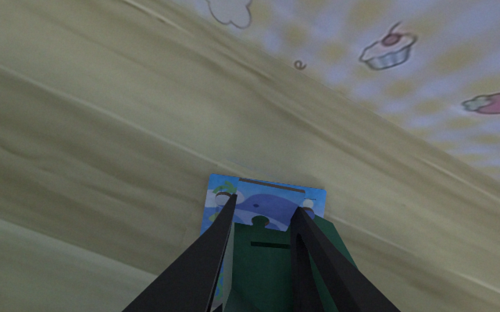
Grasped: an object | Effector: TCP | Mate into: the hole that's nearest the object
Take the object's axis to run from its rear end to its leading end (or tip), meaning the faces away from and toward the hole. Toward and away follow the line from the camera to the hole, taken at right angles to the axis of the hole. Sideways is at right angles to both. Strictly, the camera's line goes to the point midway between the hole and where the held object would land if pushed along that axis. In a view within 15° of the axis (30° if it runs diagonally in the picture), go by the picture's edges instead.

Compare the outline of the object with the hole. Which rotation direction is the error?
Clockwise

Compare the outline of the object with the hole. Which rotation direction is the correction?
Counterclockwise

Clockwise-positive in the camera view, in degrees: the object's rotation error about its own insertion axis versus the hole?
6°

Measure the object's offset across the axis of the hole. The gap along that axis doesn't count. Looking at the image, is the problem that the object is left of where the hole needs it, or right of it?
It's left of it.

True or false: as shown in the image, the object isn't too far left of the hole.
False

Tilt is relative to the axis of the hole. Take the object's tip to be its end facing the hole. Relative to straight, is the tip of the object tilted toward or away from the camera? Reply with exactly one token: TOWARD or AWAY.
AWAY

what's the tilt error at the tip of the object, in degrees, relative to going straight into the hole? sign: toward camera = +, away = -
-4°

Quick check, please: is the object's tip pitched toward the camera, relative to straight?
No
